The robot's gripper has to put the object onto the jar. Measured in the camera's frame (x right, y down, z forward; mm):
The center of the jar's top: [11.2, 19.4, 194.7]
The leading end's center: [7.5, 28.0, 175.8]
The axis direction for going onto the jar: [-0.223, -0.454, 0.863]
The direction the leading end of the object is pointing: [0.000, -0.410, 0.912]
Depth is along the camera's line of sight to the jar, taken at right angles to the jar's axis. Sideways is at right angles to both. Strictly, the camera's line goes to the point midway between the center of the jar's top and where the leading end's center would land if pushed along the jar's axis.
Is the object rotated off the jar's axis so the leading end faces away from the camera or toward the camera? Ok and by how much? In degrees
Away, 8°

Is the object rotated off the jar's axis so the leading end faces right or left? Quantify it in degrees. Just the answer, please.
Right, 11°

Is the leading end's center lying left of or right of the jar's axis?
Left

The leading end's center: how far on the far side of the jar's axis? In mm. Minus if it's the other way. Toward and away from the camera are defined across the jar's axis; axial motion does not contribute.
-4.2
